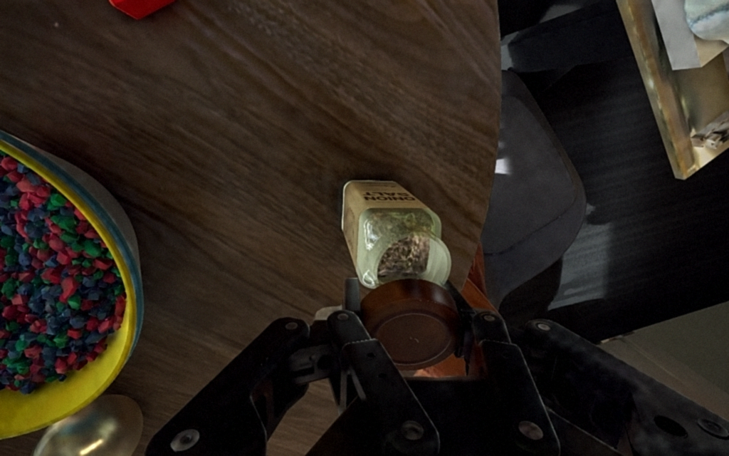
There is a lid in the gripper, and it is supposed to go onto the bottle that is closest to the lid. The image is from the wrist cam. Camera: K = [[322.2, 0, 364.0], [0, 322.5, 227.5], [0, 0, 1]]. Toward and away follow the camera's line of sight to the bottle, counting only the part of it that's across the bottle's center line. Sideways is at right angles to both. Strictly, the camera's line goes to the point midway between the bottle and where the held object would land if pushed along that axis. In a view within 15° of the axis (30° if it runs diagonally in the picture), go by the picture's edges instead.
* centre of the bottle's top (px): (412, 269)
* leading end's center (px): (406, 316)
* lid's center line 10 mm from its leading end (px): (409, 334)
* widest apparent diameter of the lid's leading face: 101 px
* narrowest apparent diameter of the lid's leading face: 70 px
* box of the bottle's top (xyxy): [373, 232, 451, 305]
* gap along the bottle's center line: 13.7 mm
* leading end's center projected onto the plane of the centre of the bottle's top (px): (397, 299)
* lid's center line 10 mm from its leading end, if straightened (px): (413, 331)

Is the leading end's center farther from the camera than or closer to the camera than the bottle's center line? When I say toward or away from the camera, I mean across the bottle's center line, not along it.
farther

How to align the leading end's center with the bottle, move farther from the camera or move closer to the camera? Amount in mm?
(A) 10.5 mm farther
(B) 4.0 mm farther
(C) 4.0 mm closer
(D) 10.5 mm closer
D

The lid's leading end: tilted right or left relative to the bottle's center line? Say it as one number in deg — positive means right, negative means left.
12

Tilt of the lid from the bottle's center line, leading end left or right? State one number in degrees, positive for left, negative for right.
-12

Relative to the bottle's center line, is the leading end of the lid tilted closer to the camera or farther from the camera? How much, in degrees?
6° closer
